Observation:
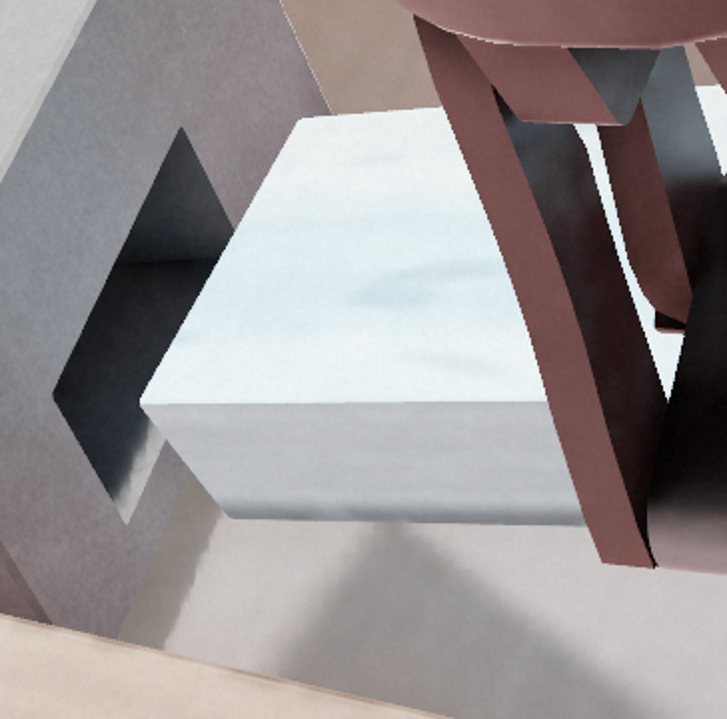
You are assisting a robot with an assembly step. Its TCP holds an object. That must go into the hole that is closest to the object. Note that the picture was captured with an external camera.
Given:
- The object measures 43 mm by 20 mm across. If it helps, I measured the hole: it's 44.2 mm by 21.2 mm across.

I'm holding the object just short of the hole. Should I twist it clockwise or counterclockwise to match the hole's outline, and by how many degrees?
Clockwise, 3.4 degrees.
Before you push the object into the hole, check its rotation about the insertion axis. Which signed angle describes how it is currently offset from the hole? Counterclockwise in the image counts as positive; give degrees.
+3.4°
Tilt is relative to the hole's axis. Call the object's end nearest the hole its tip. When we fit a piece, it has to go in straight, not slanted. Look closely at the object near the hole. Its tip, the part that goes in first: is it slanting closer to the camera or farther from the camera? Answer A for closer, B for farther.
B
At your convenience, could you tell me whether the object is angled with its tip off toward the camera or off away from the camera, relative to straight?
Away
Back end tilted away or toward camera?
toward
